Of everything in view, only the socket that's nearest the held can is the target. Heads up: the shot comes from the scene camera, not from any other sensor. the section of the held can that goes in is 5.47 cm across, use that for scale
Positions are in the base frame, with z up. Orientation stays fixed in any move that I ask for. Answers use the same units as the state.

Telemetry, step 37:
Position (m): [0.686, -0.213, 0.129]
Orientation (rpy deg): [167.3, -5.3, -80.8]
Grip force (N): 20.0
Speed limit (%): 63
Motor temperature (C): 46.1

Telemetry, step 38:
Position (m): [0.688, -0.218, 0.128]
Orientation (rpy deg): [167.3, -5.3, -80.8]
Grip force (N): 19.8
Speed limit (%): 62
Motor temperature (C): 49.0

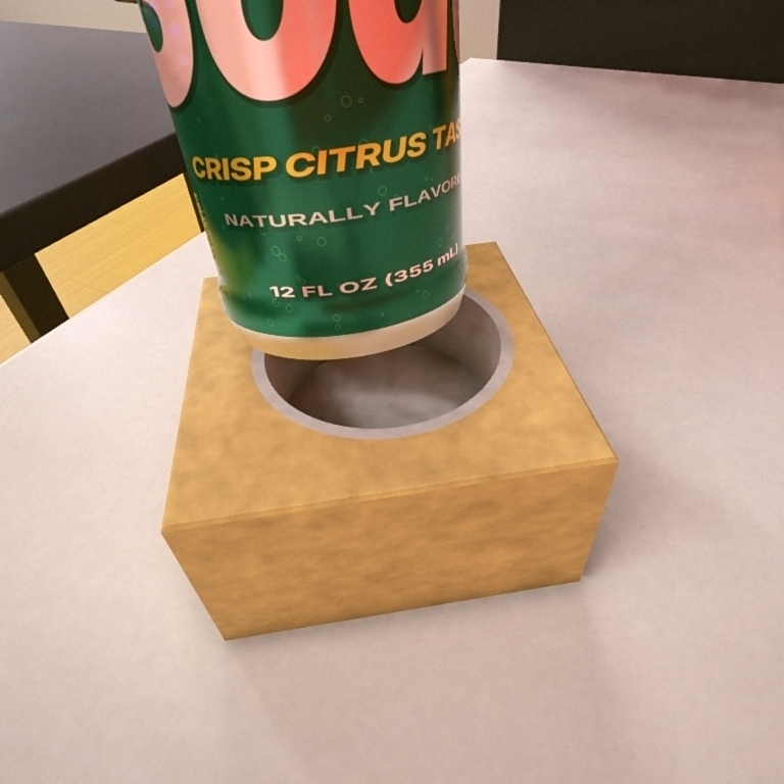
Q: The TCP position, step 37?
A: [0.686, -0.213, 0.129]
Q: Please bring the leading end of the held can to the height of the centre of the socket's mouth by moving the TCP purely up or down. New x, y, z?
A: [0.688, -0.218, 0.120]
